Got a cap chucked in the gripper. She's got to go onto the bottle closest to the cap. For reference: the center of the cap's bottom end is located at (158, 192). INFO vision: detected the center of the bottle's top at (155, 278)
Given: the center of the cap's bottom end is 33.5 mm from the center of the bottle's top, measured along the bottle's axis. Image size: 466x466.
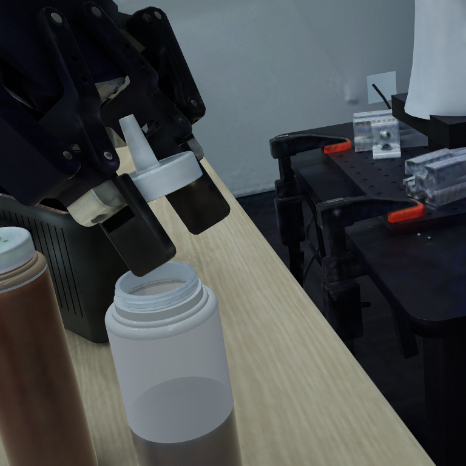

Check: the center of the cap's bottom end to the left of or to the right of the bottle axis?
right
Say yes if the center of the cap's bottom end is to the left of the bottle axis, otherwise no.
no
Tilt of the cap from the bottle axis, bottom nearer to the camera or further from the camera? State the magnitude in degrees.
nearer, 12°
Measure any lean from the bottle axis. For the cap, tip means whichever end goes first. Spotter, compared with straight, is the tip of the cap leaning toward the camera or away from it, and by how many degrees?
Toward the camera, 12°
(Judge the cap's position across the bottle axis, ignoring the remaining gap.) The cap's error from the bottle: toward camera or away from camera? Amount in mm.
Away from camera, 10.3 mm.
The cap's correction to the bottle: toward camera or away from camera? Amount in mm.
Toward camera, 10.3 mm.
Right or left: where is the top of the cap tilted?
left
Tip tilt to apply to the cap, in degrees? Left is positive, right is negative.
+13°
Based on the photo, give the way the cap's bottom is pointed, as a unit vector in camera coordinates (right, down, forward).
[0.37, 0.91, 0.20]
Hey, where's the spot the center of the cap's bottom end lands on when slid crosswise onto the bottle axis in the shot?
(140, 203)
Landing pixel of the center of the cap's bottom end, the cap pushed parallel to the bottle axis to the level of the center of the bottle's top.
(171, 264)
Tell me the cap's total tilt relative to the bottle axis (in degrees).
17°
